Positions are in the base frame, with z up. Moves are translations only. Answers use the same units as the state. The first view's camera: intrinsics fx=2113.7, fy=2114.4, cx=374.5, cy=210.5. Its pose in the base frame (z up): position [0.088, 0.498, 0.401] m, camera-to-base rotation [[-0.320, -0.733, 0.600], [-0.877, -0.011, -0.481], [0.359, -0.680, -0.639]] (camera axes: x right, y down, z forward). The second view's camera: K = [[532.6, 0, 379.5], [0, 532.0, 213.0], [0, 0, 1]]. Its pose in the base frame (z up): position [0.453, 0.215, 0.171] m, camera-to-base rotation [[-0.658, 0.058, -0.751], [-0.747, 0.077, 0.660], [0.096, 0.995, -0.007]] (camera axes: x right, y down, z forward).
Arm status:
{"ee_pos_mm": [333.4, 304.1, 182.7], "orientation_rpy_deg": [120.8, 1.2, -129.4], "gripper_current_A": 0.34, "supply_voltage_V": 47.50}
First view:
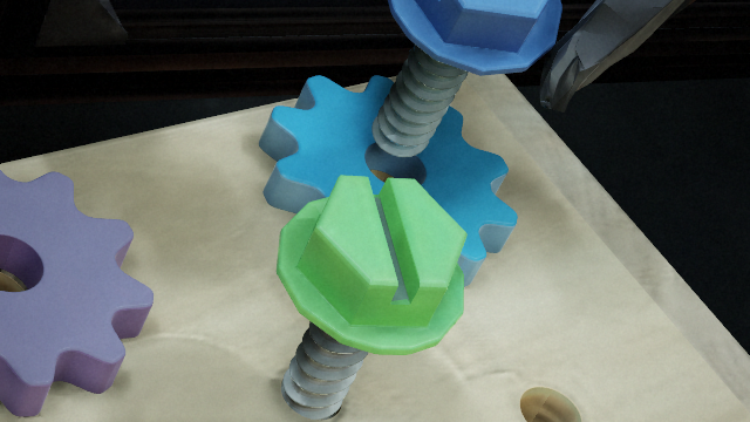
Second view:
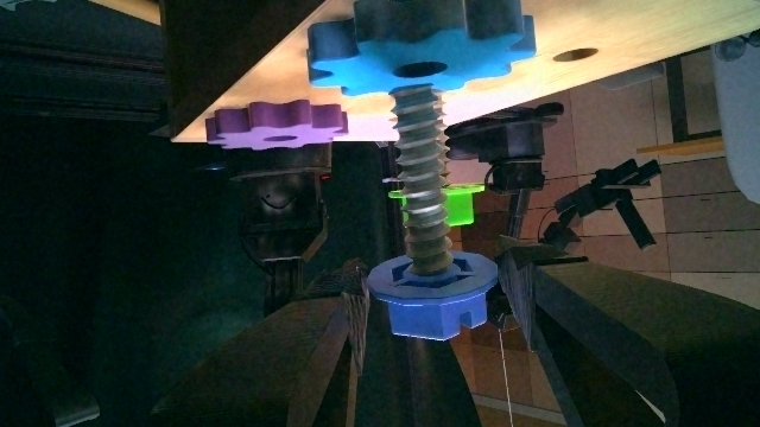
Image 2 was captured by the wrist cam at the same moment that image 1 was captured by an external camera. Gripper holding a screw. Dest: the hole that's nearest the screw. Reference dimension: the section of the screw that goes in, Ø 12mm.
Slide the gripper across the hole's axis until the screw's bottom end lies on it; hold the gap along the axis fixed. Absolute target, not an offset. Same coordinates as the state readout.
[329.6, 303.7, 182.7]
